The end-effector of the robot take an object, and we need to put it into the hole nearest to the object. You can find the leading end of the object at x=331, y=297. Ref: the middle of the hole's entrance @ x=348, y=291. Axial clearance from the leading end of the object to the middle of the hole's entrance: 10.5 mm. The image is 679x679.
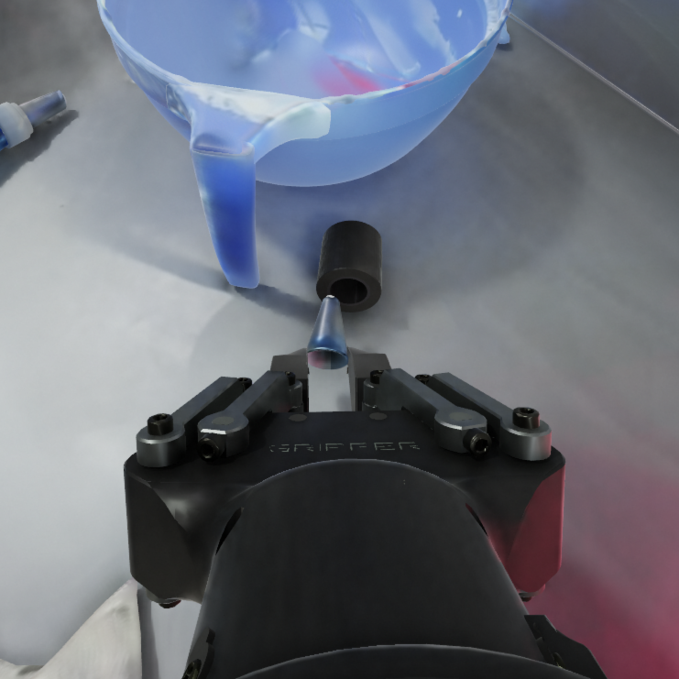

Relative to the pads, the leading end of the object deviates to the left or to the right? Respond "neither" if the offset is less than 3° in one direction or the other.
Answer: right
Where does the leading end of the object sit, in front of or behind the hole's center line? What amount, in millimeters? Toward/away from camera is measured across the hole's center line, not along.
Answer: 6.9 mm in front
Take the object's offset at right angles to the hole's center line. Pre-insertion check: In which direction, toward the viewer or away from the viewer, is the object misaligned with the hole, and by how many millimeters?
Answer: Toward the viewer, 6.9 mm
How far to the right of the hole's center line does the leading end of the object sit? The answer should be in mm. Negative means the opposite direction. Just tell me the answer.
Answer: -7.4
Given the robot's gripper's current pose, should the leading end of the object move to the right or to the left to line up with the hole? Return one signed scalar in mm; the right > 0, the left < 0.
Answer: 7.4
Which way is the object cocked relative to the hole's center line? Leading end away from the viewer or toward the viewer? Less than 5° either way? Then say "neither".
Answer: toward
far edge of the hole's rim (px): x=347, y=303
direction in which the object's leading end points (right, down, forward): [0.09, -0.80, 0.59]
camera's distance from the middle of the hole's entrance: 25.2 cm
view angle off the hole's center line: 48°
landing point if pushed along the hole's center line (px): x=333, y=279
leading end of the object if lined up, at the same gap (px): x=347, y=308
